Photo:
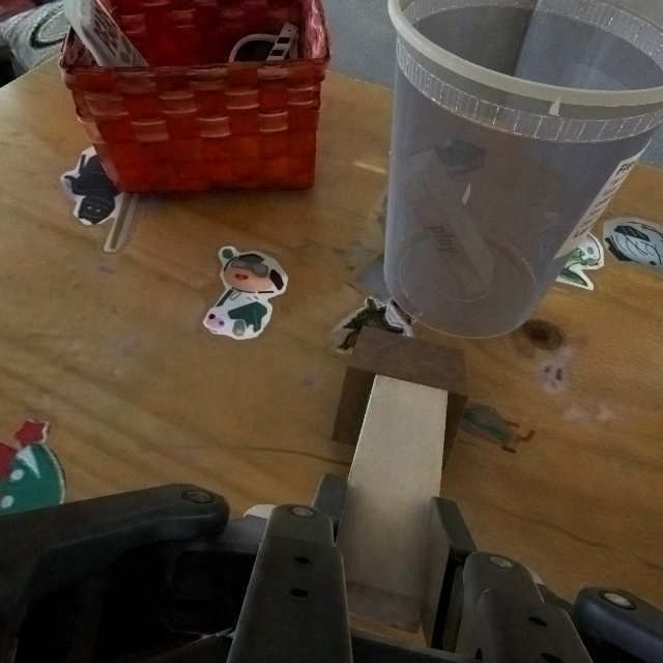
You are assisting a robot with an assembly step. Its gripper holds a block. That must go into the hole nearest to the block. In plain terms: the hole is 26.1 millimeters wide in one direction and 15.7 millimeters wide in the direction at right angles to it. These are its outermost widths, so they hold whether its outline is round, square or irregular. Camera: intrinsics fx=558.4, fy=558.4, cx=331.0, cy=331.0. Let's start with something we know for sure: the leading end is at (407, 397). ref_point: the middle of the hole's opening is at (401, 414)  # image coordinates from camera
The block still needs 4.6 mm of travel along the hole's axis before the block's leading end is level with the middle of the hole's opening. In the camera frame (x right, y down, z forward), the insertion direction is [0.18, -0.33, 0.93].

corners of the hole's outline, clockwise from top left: (370, 386), (444, 404), (432, 443), (361, 424)
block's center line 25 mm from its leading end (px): (398, 449)
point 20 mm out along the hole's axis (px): (397, 444)
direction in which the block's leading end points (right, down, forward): [0.22, -0.53, 0.82]
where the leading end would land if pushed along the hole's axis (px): (408, 391)

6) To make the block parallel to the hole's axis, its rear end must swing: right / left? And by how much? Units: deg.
2° right

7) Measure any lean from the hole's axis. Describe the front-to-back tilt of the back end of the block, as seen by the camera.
Leaning away from the camera

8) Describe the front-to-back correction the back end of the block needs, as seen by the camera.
Leaning toward the camera

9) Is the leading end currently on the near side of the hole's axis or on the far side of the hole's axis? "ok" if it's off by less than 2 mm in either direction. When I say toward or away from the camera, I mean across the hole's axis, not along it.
near side

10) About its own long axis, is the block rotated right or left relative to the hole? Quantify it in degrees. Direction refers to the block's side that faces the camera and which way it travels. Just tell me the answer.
1° left
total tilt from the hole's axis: 13°
